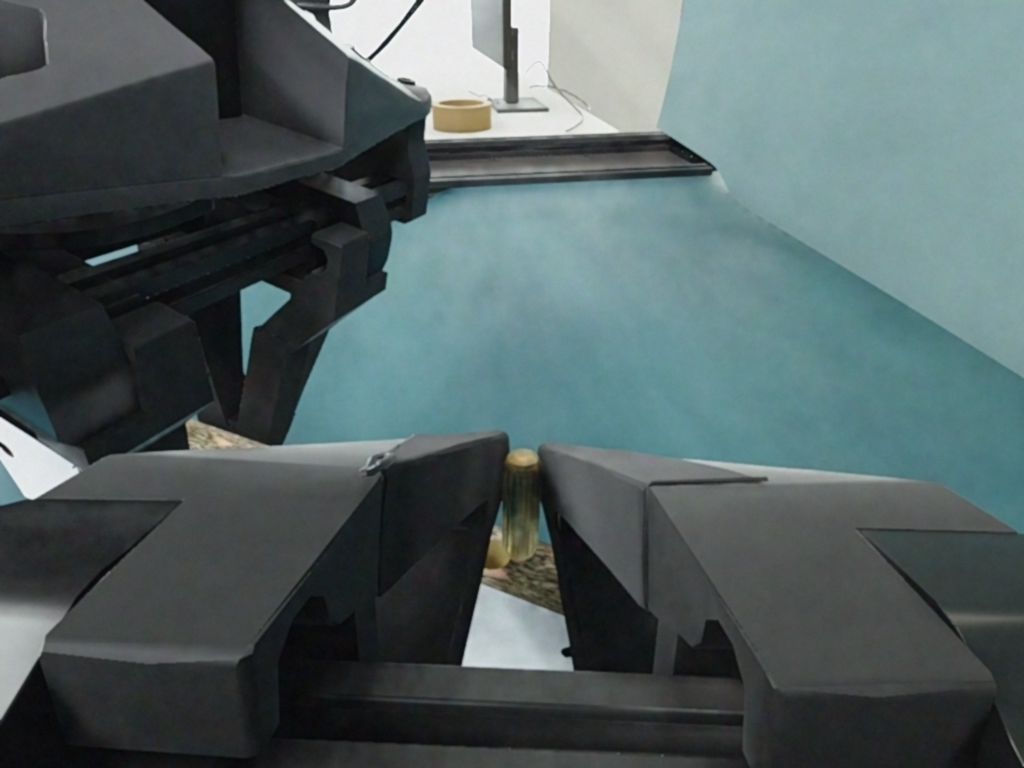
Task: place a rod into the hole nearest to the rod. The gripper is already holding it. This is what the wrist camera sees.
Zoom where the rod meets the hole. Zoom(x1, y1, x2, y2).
zoom(430, 390, 610, 570)
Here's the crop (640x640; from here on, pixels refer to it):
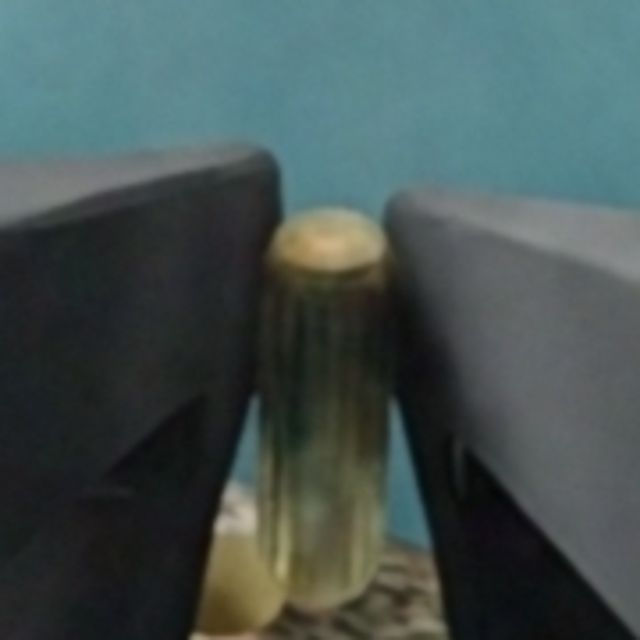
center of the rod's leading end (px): (318, 573)
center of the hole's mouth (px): (220, 585)
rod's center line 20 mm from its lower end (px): (327, 306)
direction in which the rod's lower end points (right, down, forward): [-0.02, 0.89, 0.46]
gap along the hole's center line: 1.5 mm
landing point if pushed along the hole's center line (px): (318, 589)
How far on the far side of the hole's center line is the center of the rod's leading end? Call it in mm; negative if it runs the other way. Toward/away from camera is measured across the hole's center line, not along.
-0.4
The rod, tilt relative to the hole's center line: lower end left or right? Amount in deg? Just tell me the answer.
left, 1.1 deg
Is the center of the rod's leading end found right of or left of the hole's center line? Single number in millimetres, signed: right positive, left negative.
+6.0
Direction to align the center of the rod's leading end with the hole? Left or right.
left
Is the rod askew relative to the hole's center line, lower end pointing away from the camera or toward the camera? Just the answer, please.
toward
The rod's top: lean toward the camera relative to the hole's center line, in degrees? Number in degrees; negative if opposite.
-6.5
